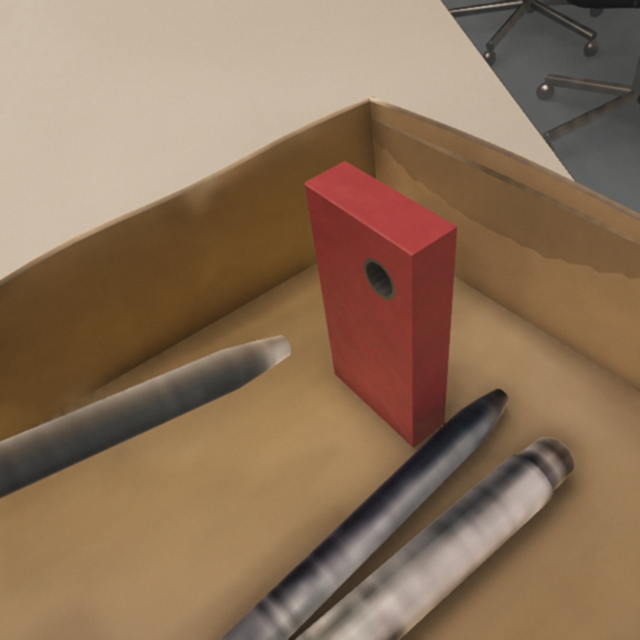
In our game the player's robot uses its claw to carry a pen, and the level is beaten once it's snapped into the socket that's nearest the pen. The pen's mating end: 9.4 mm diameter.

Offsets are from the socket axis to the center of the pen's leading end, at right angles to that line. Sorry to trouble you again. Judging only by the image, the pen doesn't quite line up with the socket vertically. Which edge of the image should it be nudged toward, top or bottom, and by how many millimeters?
Top, 1.2 mm
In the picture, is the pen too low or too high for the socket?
It's too low in the picture.
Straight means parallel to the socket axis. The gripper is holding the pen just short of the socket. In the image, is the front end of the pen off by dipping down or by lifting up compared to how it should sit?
down
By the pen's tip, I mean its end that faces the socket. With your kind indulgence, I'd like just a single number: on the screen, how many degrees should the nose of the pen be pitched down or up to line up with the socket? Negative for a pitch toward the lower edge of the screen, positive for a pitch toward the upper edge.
+8°
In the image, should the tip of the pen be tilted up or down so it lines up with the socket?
up
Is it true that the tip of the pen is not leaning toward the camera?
Yes
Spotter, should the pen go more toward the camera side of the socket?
Yes
